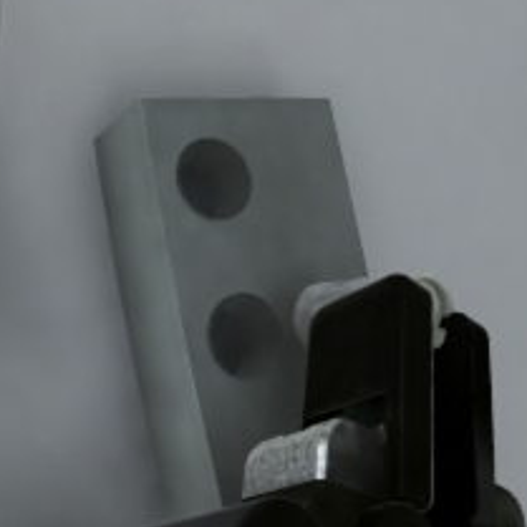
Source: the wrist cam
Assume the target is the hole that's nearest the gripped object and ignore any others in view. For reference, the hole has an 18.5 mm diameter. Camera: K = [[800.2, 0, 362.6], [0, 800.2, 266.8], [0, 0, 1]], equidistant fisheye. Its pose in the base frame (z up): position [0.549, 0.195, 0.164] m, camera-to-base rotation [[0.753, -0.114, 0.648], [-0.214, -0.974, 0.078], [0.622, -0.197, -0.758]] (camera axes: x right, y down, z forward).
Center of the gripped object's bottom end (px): (321, 320)
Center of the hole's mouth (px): (246, 336)
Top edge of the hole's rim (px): (235, 293)
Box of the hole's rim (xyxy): [207, 292, 283, 380]
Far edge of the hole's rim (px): (282, 327)
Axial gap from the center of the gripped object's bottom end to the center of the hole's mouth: 20.9 mm
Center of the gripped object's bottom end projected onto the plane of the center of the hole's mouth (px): (264, 334)
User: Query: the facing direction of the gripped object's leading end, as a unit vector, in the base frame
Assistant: [-0.05, 0.09, -0.99]
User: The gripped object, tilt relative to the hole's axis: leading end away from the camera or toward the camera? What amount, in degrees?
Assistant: Toward, 2.6°
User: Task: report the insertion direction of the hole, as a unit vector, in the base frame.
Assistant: [0.00, 0.00, -1.00]
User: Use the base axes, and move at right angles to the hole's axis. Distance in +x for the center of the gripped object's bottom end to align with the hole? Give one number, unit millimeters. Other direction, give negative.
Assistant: -4.5
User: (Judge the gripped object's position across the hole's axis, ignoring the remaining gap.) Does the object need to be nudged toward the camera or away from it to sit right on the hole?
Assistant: Toward it
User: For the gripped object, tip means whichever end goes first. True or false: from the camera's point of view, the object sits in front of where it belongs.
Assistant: False
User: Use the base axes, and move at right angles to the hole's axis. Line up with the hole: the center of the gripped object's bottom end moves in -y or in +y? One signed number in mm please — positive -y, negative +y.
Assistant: -0.4
